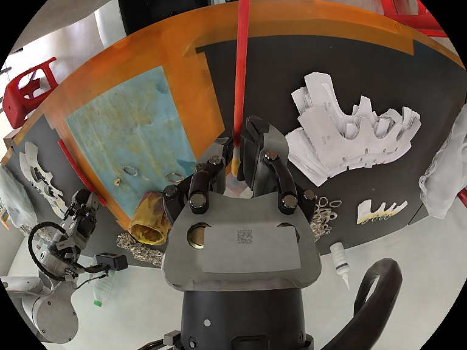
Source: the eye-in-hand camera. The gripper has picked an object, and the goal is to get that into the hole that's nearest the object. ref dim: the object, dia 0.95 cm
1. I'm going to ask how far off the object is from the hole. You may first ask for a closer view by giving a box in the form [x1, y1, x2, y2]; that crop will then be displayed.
[200, 110, 300, 210]
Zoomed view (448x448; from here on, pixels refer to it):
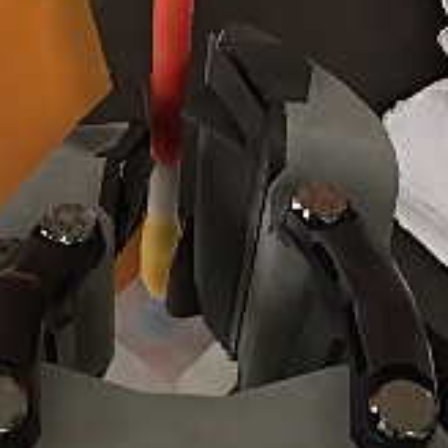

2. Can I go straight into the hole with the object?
No. Swing the object's rear end 7.5 degrees toward the camera, pivoting on its leading end. Move the object 3.4 mm toward the camera. Then push it straight in.
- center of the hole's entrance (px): (157, 322)
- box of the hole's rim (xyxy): [131, 299, 183, 345]
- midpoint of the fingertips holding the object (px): (166, 115)
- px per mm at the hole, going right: 3.9
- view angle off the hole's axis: 27.5 degrees
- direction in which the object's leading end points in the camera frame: [-0.02, 0.61, 0.80]
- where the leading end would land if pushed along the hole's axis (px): (158, 310)
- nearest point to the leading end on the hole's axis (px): (157, 311)
